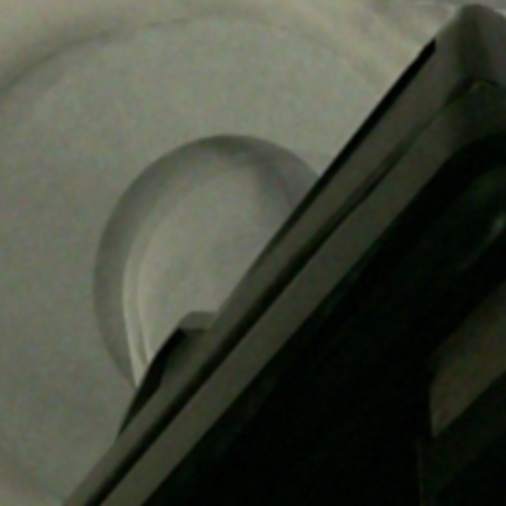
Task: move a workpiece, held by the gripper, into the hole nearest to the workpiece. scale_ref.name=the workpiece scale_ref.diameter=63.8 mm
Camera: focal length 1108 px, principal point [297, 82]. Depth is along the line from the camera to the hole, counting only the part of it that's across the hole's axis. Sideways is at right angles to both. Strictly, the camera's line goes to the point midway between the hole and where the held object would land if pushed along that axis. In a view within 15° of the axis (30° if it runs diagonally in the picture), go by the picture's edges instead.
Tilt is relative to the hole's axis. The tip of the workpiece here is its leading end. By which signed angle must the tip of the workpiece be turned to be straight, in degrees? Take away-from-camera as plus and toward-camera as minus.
-15°
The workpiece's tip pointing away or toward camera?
away
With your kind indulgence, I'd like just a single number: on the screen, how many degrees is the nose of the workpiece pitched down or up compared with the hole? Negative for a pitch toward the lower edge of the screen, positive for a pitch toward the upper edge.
+22°
